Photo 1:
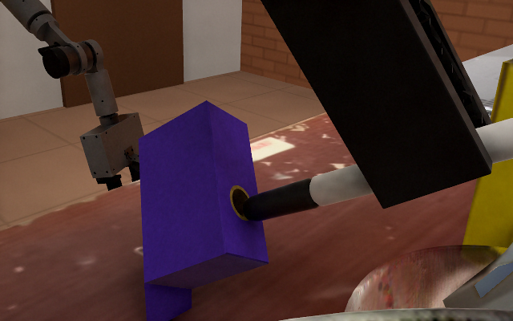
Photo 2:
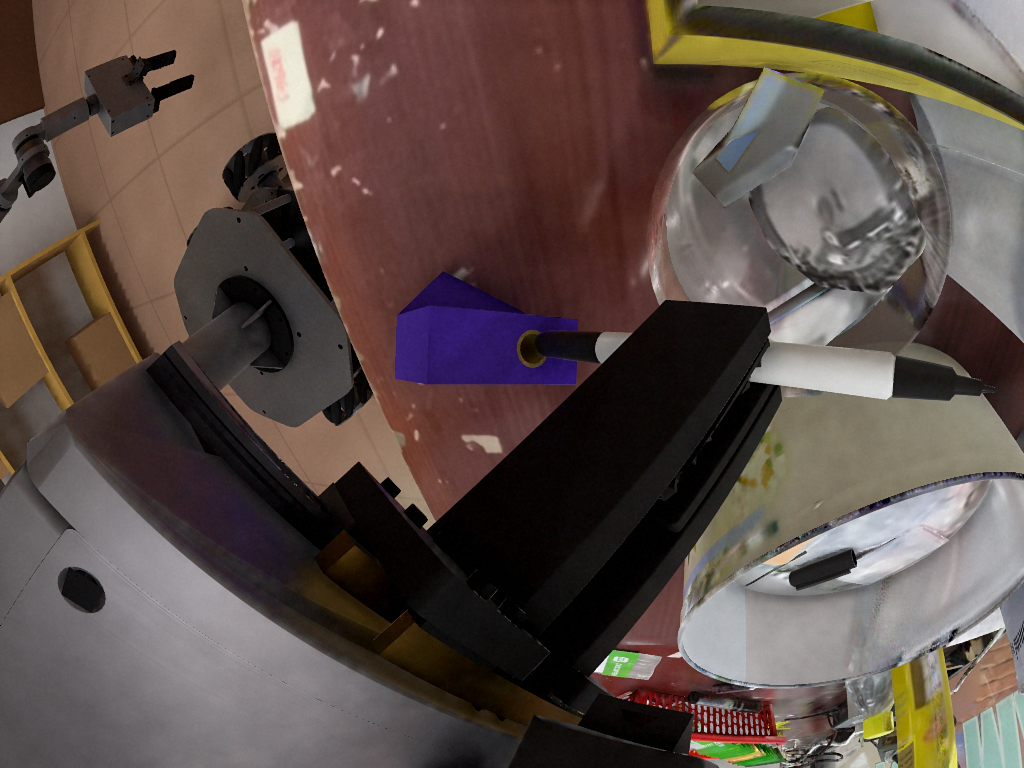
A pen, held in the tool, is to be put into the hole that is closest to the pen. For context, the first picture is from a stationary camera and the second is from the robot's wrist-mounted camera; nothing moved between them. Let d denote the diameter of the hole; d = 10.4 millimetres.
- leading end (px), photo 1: [247, 210]
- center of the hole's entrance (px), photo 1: [241, 202]
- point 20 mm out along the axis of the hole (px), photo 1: [289, 182]
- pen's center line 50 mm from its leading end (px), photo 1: [379, 174]
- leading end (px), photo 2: [540, 343]
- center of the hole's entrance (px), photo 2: [533, 348]
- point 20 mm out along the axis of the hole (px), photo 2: [569, 348]
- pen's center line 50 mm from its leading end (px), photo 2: [664, 352]
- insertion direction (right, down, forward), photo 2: [-0.51, -0.06, 0.86]
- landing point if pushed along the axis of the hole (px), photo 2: [539, 343]
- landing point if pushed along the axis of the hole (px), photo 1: [246, 211]

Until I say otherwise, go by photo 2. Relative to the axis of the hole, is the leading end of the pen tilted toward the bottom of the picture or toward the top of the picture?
up

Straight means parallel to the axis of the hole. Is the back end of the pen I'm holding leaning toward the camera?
No.

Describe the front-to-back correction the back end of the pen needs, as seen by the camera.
Leaning toward the camera

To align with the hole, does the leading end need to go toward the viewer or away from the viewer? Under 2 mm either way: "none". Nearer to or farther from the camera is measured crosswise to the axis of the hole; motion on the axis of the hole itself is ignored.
toward
